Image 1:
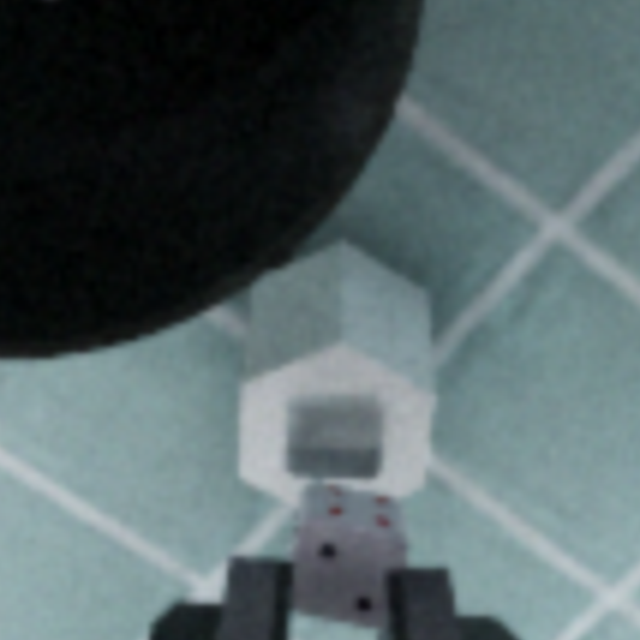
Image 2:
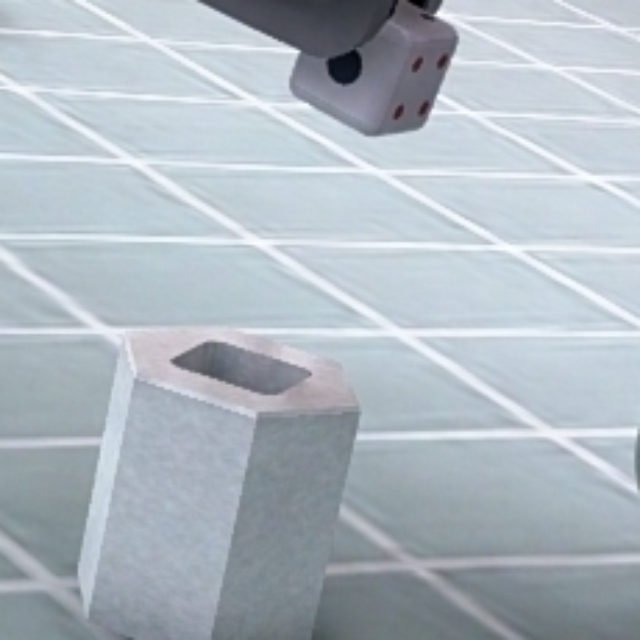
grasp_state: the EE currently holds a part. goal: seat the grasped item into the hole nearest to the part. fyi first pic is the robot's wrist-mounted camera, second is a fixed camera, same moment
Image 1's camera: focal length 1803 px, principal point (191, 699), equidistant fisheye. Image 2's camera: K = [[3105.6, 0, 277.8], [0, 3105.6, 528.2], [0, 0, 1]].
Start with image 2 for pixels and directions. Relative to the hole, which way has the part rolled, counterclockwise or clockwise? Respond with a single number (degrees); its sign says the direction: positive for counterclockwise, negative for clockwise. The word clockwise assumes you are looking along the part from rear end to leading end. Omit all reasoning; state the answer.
-10
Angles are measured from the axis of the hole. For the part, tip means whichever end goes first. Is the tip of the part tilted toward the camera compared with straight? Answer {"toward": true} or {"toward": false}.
{"toward": false}
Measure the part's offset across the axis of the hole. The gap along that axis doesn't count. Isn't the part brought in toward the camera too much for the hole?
Yes
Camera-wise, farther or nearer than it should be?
Nearer
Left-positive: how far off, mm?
-5.7 mm
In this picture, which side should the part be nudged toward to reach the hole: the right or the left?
It should be nudged toward the left.
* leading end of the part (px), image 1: (345, 530)
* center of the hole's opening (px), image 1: (334, 437)
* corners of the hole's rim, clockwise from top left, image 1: (287, 391), (388, 397), (380, 482), (282, 475)
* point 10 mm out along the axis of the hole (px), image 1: (333, 482)
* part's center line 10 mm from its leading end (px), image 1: (345, 572)
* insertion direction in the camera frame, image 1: [0.08, -0.65, 0.76]
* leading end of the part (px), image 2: (352, 114)
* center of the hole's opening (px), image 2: (241, 367)
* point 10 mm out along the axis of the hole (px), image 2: (260, 274)
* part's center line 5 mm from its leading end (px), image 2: (371, 67)
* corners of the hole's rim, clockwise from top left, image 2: (163, 362), (211, 338), (317, 372), (273, 398)
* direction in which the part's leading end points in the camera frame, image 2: [-0.34, 0.85, 0.40]
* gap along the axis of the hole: 28.6 mm
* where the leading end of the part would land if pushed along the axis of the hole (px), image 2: (294, 388)
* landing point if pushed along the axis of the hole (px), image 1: (346, 393)
